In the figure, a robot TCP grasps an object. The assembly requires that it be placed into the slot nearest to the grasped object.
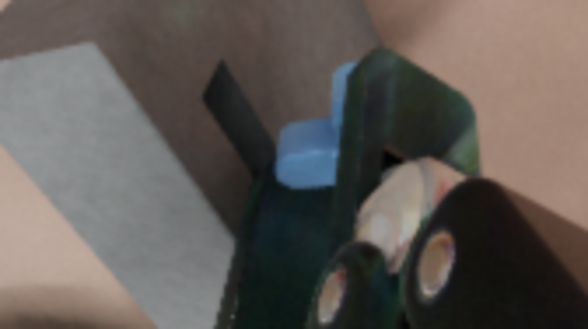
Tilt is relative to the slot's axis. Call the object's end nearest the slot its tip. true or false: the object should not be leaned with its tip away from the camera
false
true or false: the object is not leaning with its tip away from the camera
true
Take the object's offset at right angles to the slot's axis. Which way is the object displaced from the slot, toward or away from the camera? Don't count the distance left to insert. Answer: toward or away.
toward
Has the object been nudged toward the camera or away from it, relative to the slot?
Toward it
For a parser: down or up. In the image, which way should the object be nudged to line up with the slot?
up
